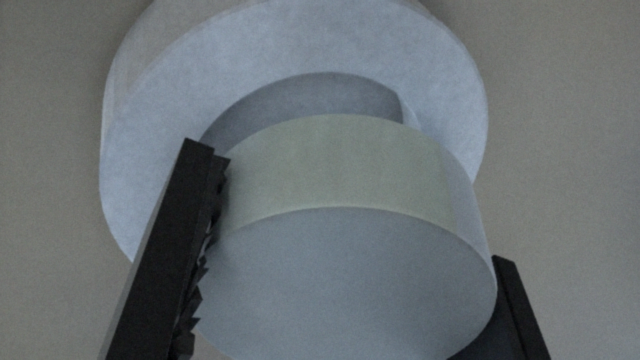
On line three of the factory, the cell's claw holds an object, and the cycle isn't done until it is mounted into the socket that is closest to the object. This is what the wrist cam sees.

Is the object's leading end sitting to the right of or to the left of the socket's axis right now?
right

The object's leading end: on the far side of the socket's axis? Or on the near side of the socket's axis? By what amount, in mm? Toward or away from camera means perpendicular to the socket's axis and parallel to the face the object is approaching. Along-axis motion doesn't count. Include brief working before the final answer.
Leading end at x=337, y=221, socket at x=310, y=183
Gap along the axis ≈ 20.5 mm
Pushed straight in, it lands at x=316, y=173
Its miss has a component of 6.9 px to the near side
Scale that way ≈ 2.62 px/mm
Offset = 6.9 / 2.62 = 2.6 mm
Answer: 2.6 mm to the near side

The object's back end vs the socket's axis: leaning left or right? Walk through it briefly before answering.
Leading end at x=337, y=221
20 mm back along its center line: x=338, y=286
If it were straight, that would be at x=363, y=280
The difference has a component of 25.6 px left
At about 4.37 px/mm, that's 25.6 / 4.37 = 5.9 mm
Its back end leans asin(5.9 / 20) = 17° that way, so its leading end points right
Answer: left
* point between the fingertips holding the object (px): x=338, y=245
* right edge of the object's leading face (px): x=474, y=195
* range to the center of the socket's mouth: 15.5 cm
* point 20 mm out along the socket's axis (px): x=330, y=231
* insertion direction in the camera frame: [-0.27, -0.61, 0.74]
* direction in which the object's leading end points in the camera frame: [0.01, -0.69, 0.73]
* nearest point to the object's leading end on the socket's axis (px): x=330, y=232
